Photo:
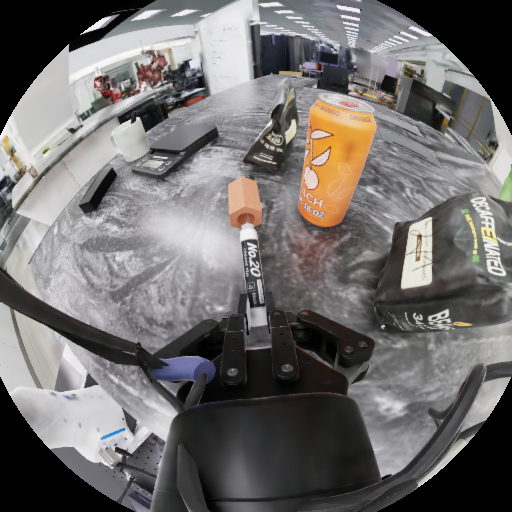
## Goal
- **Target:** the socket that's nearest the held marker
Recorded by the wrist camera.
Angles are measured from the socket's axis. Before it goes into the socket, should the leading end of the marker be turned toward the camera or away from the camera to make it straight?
away
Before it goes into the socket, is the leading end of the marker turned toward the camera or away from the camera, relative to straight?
toward
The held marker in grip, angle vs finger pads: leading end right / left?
left
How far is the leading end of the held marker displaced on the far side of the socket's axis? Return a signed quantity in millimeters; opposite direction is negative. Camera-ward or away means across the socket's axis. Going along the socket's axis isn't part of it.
1
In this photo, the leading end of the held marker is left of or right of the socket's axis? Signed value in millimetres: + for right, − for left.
1
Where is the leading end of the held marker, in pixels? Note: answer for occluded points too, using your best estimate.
(247, 222)
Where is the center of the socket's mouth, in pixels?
(246, 219)
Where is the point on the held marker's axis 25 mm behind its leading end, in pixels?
(249, 245)
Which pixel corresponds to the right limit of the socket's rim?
(255, 218)
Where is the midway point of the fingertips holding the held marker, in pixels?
(257, 303)
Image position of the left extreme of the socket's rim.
(237, 220)
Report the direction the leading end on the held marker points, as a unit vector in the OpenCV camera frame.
[-0.12, -0.97, 0.22]
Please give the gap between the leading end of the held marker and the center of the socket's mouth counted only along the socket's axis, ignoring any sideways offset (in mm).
3
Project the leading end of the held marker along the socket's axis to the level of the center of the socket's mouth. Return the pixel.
(246, 219)
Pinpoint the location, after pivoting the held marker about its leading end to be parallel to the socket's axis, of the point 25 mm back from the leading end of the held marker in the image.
(249, 242)
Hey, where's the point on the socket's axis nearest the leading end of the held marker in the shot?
(246, 221)
